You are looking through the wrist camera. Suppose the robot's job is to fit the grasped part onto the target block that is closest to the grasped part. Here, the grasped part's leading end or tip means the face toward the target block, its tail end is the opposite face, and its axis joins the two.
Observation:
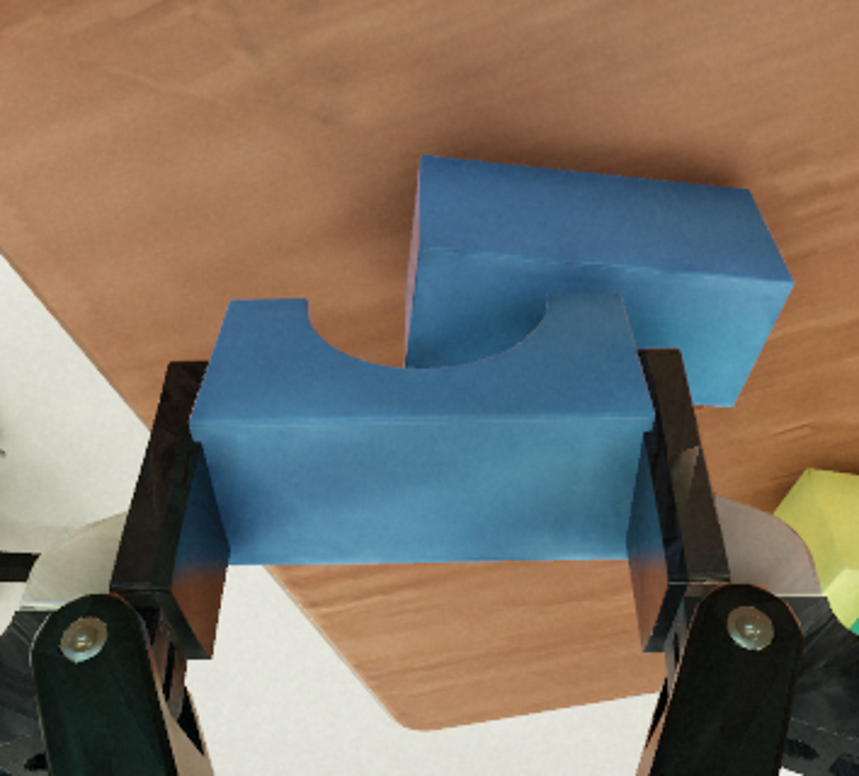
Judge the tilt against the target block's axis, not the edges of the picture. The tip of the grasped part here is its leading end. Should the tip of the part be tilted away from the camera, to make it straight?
No
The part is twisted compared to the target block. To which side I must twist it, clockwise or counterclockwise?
Clockwise
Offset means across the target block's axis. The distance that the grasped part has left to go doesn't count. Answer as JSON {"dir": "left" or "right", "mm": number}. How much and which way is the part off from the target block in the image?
{"dir": "left", "mm": 27}
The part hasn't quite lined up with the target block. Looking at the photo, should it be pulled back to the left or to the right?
It should be pulled back to the right.
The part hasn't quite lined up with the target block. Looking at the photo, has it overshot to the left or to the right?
It has overshot to the left.
